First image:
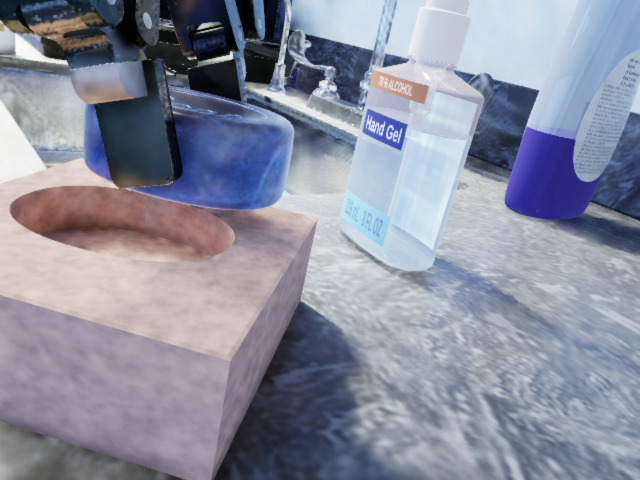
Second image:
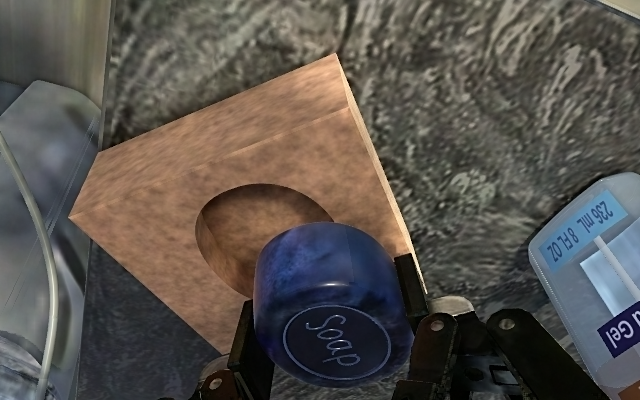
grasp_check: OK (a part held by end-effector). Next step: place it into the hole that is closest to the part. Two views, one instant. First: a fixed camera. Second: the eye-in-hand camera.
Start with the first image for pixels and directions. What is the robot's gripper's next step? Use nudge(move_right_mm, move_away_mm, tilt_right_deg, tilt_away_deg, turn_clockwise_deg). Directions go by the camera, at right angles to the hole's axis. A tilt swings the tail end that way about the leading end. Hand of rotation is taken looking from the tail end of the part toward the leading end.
nudge(-19.0, -11.4, 0, 0, 0)
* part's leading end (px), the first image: x=185, y=179
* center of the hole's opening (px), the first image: x=127, y=219
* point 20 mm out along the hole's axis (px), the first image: x=130, y=164
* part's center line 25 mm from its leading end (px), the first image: x=193, y=113
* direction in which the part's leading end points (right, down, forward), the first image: [-0.20, 0.91, 0.37]
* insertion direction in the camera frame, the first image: [-0.20, 0.91, 0.37]
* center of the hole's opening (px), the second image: x=275, y=252
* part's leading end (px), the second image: x=330, y=281
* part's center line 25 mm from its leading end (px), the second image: x=337, y=336
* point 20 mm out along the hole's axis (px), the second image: x=276, y=291
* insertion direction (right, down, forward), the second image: [-0.08, -0.67, 0.74]
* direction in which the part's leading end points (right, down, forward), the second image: [-0.09, -0.67, 0.74]
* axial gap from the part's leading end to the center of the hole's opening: 13 mm
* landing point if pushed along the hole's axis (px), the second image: x=327, y=256
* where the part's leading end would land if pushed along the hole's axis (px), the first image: x=182, y=212
